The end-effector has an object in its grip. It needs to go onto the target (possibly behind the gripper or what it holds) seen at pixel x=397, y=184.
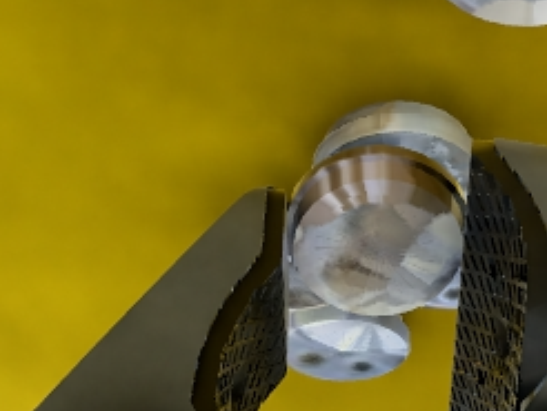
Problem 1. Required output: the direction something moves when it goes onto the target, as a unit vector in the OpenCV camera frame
[0.00, -0.69, 0.73]
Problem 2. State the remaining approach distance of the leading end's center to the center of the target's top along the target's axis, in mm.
8.4 mm
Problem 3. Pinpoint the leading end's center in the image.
(377,220)
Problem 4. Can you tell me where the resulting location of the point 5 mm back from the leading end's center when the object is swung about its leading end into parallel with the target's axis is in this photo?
(377,251)
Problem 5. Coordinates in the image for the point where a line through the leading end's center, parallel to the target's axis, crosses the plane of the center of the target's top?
(376,172)
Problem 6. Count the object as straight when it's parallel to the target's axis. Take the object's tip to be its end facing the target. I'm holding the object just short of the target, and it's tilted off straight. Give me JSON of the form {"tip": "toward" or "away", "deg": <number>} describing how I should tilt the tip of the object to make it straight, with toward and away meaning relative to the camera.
{"tip": "toward", "deg": 19.1}
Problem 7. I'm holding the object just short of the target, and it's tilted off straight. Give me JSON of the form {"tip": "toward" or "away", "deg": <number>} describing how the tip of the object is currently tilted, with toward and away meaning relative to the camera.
{"tip": "away", "deg": 19.1}
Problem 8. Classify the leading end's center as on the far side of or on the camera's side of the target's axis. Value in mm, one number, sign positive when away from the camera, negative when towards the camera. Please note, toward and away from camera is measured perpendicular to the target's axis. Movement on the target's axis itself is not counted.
-3.0
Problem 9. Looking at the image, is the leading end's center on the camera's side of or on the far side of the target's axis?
Camera's side
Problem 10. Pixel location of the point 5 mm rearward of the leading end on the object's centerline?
(378,242)
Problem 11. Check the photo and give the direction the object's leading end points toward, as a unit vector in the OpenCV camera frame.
[-0.01, -0.41, 0.91]
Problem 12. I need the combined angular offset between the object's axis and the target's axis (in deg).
19.1
